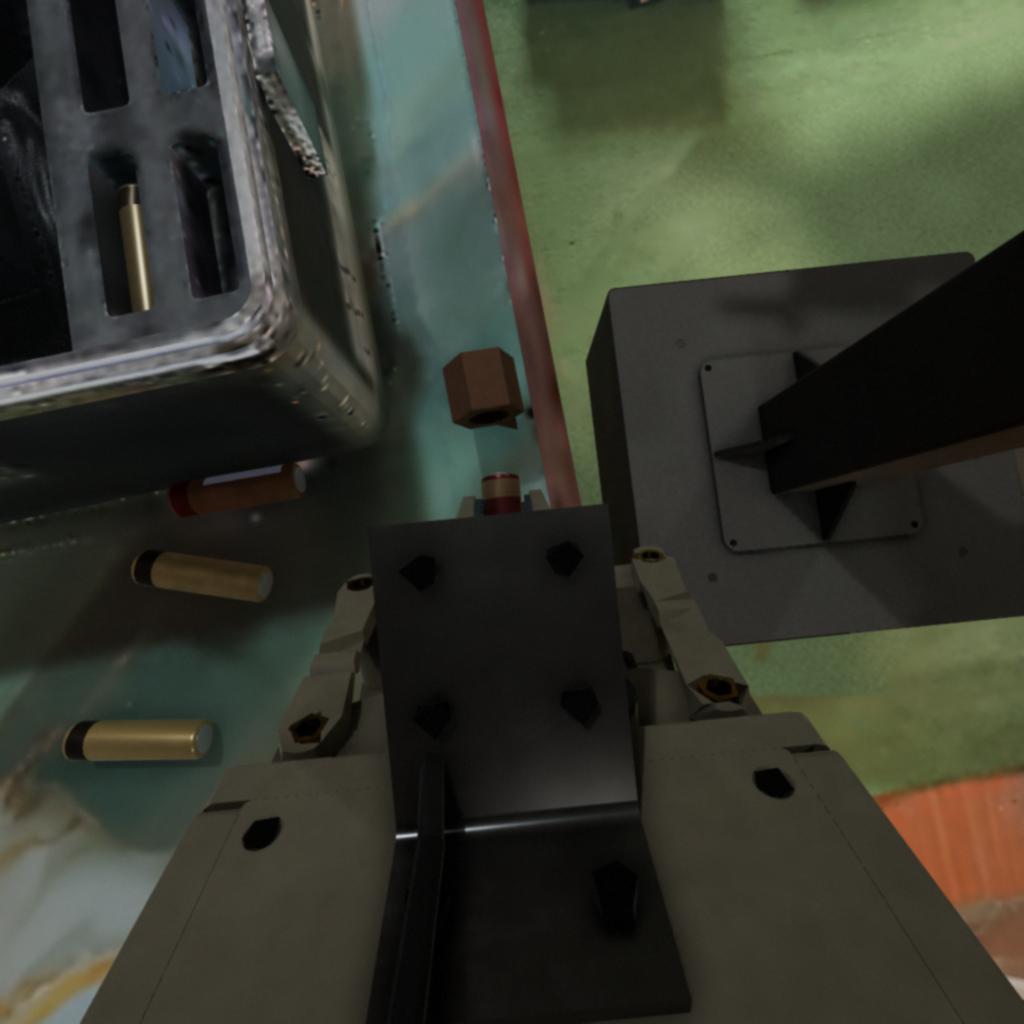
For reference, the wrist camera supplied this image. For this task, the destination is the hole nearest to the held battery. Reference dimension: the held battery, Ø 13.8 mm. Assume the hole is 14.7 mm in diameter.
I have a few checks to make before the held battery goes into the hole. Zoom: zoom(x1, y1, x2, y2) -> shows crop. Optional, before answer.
zoom(400, 380, 570, 550)
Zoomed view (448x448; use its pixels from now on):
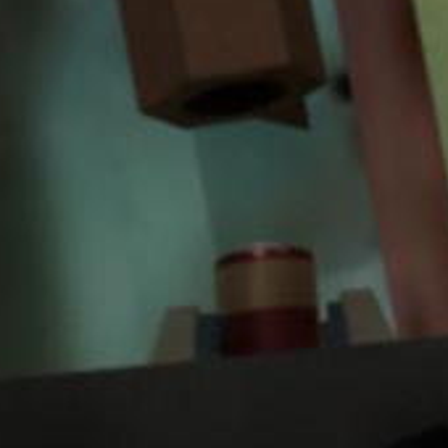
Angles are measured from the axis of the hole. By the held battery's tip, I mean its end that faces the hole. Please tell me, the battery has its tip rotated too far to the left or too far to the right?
Too far to the right.
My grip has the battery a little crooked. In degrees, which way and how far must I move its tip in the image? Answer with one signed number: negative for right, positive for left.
6°
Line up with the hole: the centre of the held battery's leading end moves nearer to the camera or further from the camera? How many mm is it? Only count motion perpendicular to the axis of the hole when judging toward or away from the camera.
nearer, 3.2 mm
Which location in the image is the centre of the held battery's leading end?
[262, 245]
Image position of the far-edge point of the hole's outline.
[237, 114]
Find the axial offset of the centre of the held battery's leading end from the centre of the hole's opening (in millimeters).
20.0 mm
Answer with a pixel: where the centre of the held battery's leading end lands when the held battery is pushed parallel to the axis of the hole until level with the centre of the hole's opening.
[234, 106]
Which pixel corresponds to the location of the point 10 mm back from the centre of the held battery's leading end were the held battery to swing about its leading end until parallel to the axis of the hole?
[276, 315]
